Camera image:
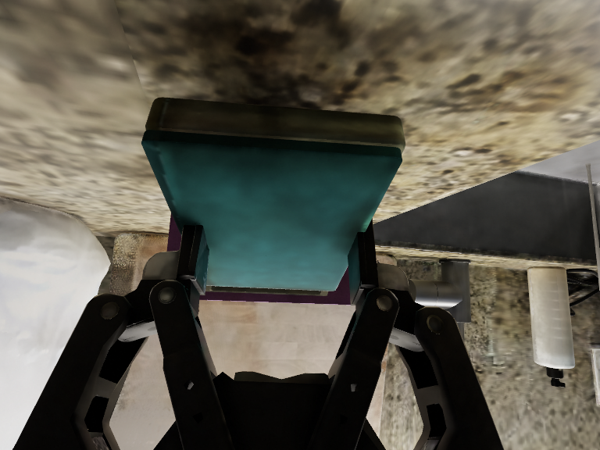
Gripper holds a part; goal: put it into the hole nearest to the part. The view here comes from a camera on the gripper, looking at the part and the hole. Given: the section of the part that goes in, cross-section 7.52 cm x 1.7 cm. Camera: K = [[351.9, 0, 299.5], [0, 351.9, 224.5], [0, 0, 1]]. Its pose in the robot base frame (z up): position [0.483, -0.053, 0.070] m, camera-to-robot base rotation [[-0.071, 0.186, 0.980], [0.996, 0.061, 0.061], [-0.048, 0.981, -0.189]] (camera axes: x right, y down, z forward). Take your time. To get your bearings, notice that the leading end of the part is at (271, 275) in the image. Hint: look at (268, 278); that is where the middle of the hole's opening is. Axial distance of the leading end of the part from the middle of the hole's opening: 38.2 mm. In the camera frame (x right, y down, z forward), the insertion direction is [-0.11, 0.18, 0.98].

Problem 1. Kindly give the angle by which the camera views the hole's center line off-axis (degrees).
2
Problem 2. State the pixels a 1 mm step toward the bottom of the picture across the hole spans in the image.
1.5
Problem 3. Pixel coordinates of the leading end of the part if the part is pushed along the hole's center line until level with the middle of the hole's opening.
(270, 277)
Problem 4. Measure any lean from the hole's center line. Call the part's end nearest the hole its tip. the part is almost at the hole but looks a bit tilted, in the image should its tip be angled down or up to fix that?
its tip should be angled up.
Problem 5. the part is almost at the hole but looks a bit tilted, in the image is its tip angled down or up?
its tip is angled down.
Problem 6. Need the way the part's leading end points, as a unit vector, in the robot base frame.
[0.95, 0.00, 0.32]
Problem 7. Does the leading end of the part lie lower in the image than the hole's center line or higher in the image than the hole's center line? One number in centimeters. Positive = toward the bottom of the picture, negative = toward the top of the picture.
-0.02
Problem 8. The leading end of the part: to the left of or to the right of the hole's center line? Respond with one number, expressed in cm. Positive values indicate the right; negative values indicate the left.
0.08
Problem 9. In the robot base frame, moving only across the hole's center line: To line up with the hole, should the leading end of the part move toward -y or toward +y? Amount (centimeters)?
0.08 cm -y
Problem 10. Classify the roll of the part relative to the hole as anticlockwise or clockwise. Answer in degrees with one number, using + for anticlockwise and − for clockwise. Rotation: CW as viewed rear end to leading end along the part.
-1
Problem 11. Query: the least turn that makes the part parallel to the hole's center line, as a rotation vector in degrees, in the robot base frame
[1, 19, -2]
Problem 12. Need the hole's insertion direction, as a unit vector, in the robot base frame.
[1.00, -0.04, 0.00]
